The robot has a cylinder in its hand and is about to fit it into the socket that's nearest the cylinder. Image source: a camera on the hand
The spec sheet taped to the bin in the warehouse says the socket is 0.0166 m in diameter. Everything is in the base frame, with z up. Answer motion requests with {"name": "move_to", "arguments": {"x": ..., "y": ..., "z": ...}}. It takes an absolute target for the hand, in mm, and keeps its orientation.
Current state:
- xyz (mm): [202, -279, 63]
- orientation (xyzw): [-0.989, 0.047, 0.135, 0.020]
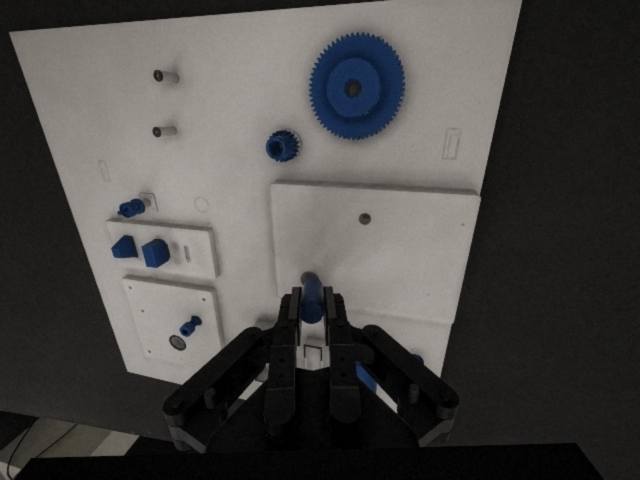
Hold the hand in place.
{"name": "move_to", "arguments": {"x": 202, "y": -279, "z": 63}}
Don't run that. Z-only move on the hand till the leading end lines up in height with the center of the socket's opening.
{"name": "move_to", "arguments": {"x": 202, "y": -279, "z": 54}}
